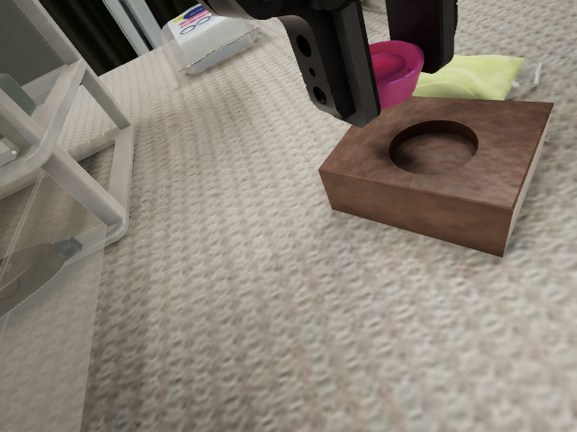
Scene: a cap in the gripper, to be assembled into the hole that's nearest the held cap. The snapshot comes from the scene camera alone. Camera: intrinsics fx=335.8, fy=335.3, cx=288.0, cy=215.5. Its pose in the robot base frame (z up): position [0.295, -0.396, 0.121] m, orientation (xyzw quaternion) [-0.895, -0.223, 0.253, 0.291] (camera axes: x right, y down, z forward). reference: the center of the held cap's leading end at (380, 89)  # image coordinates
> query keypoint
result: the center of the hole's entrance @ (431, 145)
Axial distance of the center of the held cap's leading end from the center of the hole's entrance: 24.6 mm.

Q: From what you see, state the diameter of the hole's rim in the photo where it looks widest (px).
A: 90 px

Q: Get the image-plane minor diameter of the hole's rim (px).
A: 53 px

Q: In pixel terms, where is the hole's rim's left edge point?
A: (388, 151)

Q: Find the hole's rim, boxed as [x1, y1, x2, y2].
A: [388, 120, 478, 174]

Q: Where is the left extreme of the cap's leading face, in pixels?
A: (345, 95)

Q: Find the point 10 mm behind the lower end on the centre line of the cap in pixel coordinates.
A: (378, 64)

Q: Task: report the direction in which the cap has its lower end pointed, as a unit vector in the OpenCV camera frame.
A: [0.29, 0.60, 0.75]

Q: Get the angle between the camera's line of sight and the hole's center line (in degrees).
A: 50.3°

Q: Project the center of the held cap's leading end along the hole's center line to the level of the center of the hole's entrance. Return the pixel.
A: (387, 141)

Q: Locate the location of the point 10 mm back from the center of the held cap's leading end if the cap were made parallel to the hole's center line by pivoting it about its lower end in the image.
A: (376, 64)

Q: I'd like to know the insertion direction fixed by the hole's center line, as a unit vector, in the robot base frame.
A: [0.00, 0.00, -1.00]

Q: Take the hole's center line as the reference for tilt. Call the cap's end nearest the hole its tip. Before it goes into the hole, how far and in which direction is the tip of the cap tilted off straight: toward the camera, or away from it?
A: 2.6° away from the camera

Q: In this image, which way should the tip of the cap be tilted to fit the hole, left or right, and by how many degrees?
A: Right, 2.7 degrees

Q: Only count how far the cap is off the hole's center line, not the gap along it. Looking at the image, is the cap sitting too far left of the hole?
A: Yes

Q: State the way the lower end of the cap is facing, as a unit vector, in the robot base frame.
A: [-0.06, 0.02, -1.00]

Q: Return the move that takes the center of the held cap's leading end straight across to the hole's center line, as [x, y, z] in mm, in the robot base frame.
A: [17.8, 0.8, 0.0]

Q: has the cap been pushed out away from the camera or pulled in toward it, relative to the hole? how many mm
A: pushed out away from the camera, 6.9 mm

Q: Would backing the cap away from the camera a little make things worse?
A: Yes

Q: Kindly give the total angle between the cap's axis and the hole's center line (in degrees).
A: 3.8°
